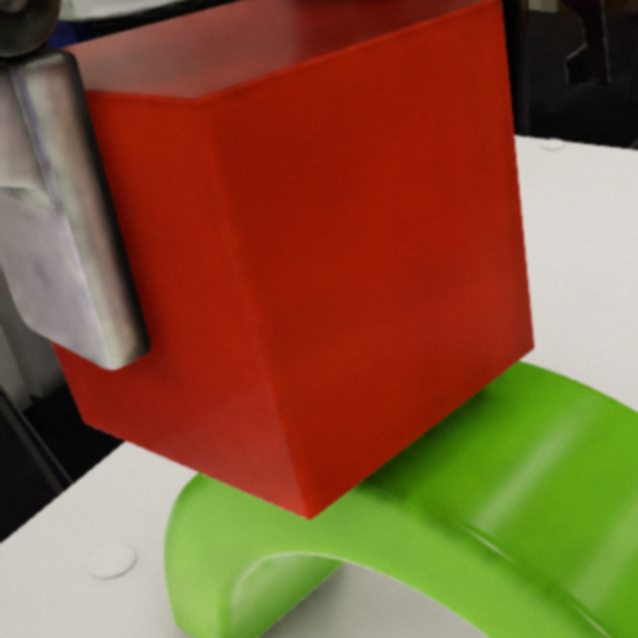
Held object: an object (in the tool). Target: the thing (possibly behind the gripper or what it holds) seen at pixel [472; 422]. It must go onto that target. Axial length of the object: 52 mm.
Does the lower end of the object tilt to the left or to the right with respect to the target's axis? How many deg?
right, 4°
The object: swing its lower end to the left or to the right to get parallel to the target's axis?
left
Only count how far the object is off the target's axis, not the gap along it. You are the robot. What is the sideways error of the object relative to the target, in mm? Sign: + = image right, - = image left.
-23.8 mm
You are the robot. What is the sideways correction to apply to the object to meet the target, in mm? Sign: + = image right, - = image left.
+23.8 mm
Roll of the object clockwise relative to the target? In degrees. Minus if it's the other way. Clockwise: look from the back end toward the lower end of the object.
1
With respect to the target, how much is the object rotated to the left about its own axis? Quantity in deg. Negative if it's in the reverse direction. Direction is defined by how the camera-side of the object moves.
1
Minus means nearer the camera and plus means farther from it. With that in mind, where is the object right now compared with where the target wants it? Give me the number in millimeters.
+8.3 mm
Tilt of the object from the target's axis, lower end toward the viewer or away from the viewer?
toward
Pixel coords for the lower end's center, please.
(313, 386)
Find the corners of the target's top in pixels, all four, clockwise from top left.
(325, 464), (483, 343), (606, 384), (459, 525)
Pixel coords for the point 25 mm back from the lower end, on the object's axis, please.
(277, 233)
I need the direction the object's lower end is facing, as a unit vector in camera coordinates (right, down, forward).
[0.11, 0.83, 0.54]
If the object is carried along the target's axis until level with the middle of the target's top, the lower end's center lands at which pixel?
(317, 409)
